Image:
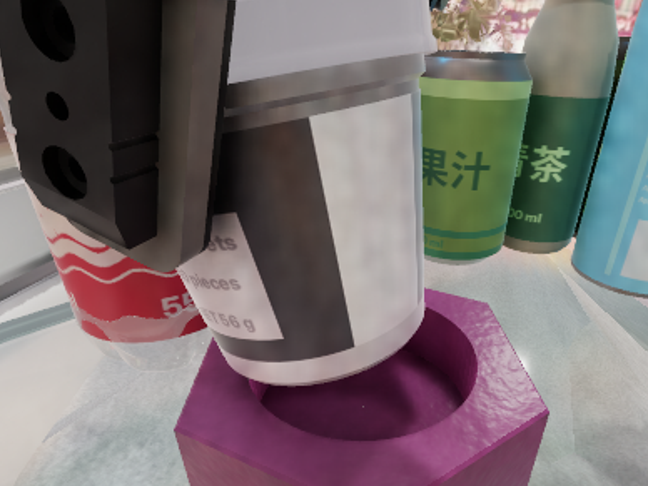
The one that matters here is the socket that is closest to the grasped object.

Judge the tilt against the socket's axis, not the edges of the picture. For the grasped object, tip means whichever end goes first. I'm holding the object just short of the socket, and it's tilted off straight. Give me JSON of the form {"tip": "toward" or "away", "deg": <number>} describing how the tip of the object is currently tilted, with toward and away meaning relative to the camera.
{"tip": "toward", "deg": 4}
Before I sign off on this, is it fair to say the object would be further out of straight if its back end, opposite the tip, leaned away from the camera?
Yes
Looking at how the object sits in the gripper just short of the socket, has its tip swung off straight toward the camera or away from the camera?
Its tip has swung 4° toward the camera.
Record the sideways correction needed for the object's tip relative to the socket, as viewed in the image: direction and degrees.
Left, 11°
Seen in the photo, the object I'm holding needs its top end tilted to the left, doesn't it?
No
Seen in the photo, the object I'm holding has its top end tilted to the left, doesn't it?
Yes
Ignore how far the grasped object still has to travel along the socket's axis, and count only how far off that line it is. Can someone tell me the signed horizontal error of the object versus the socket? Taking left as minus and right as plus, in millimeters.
-9.8 mm
